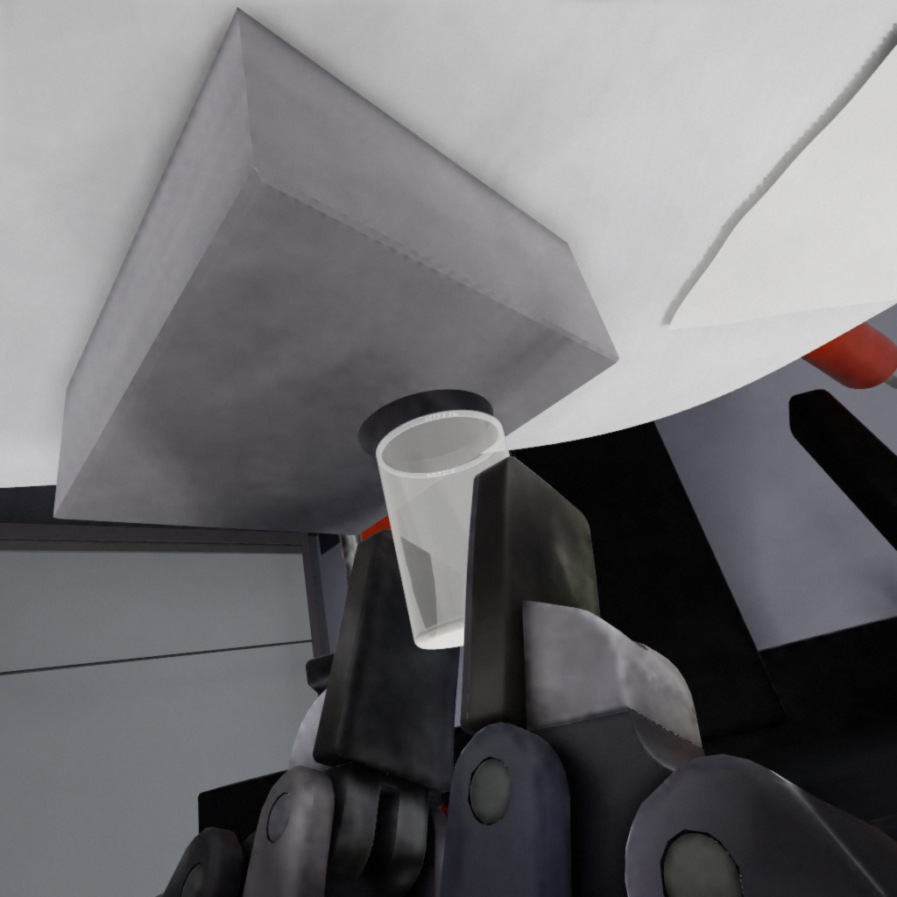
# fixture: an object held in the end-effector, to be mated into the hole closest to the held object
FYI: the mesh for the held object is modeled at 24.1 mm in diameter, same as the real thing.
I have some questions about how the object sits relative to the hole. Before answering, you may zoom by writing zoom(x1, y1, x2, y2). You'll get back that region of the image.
zoom(270, 340, 550, 620)
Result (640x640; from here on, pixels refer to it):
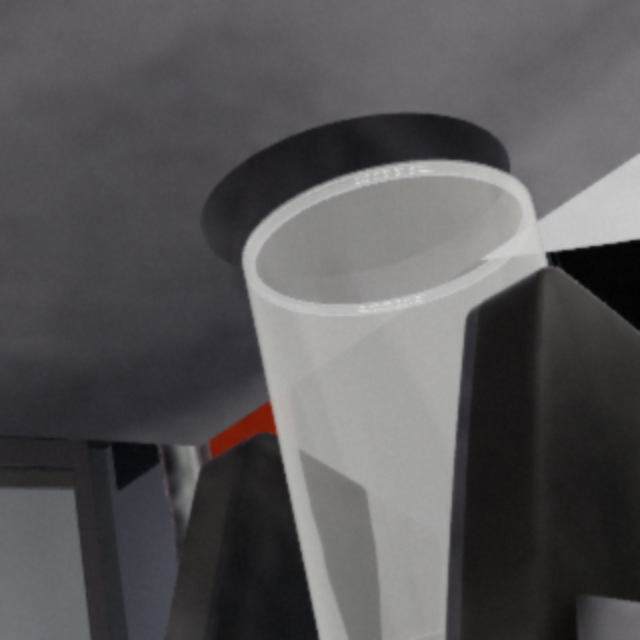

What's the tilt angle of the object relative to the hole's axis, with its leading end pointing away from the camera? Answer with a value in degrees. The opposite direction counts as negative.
1

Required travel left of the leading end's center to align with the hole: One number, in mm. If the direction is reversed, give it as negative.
2

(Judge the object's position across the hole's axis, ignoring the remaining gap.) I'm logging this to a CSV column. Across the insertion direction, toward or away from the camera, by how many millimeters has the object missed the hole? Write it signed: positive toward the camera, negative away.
-3

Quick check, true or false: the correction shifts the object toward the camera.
True
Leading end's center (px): [389, 240]
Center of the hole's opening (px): [357, 203]
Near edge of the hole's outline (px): [336, 121]
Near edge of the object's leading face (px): [372, 166]
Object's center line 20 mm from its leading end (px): [442, 473]
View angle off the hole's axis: 62°
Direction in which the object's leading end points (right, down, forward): [-0.21, -0.87, 0.45]
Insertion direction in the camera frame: [-0.22, -0.87, 0.44]
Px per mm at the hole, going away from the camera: 6.0
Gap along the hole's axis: 2 mm
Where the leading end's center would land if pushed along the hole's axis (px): [383, 217]
